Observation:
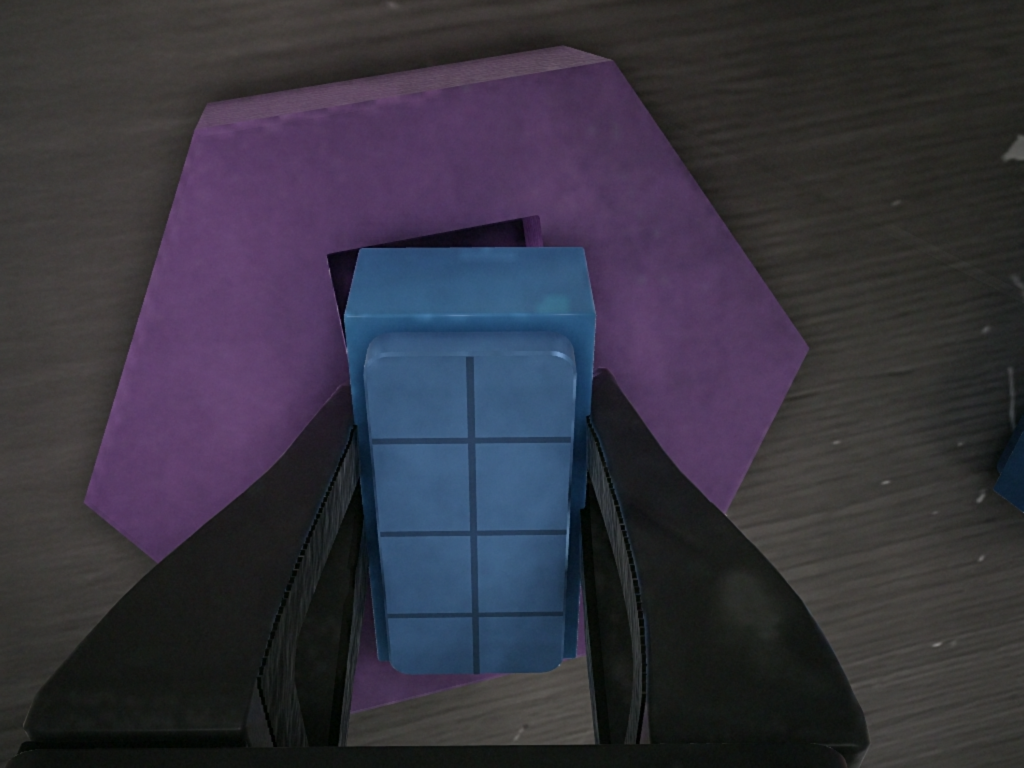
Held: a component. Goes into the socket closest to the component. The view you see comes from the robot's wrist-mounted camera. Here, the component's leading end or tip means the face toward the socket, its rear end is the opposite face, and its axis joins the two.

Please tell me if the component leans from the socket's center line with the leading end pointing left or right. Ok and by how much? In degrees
Right, 14°
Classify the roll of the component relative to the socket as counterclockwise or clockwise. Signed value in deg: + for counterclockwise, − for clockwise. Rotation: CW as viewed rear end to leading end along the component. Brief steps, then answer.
Across its leading end, its midline runs from (374, 430) to (575, 428)
Matched to the socket, that would run from (376, 439) to (575, 418)
So it's rolled about 7° clockwise
Answer: -7
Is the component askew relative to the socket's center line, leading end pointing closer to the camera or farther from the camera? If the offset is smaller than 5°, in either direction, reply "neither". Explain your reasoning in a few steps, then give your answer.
Leading end at (475, 429)
20 mm back along its center line: (474, 512)
If it were straight, that would be at (500, 488)
The difference has a component of 14.7 px farther from the camera
At about 6.11 px/mm, that's 14.7 / 6.11 = 2.4 mm
Its rear end leans asin(2.4 / 20) = 7° that way, so its leading end points closer to the camera
Answer: Closer
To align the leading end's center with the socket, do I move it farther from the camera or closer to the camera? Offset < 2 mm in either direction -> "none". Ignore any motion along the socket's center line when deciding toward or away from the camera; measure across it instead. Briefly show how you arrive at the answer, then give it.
Leading end at (475, 429), socket at (465, 423)
Gap along the axis ≈ 9.5 mm
Pushed straight in, it lands at (465, 405)
Its miss has a component of 16.2 px closer to the camera
Scale that way ≈ 5.38 px/mm
Offset = 16.2 / 5.38 = 3.0 mm
Answer: Farther
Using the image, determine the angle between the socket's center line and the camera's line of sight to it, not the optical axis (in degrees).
26°
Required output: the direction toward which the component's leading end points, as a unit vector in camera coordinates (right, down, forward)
[-0.02, -0.55, 0.83]
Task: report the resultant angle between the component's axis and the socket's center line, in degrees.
15°
